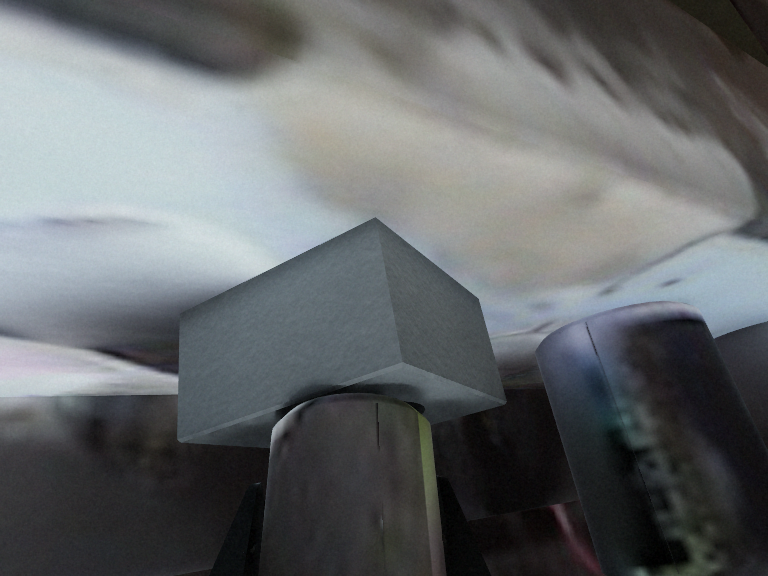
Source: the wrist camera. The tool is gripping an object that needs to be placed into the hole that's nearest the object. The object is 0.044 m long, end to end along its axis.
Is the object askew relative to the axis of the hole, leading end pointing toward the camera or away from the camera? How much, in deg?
Away, 10 deg

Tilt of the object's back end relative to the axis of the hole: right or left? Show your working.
Leading end at [351, 420]
20 mm back along its center line: [351, 554]
If it were straight, that would be at [369, 553]
The difference has a component of 17.4 px left
At about 6.87 px/mm, that's 17.4 / 6.87 = 2.5 mm
Its back end leans asin(2.5 / 20) = 7° that way, so its leading end points right
Final answer: Left

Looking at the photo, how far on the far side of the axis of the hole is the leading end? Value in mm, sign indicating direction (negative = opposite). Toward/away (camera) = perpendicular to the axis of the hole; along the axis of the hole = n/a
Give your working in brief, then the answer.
Leading end at [351, 420], hole at [349, 423]
Gap along the axis ≈ 2.9 mm
Pushed straight in, it lands at [349, 403]
Its miss has a component of 20.0 px toward the camera
Scale that way ≈ 1.21 px/mm
Offset = 20.0 / 1.21 = 16.5 mm
Final answer: -16.5
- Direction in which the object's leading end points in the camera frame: [-0.04, -0.80, 0.60]
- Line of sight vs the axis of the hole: 78 deg
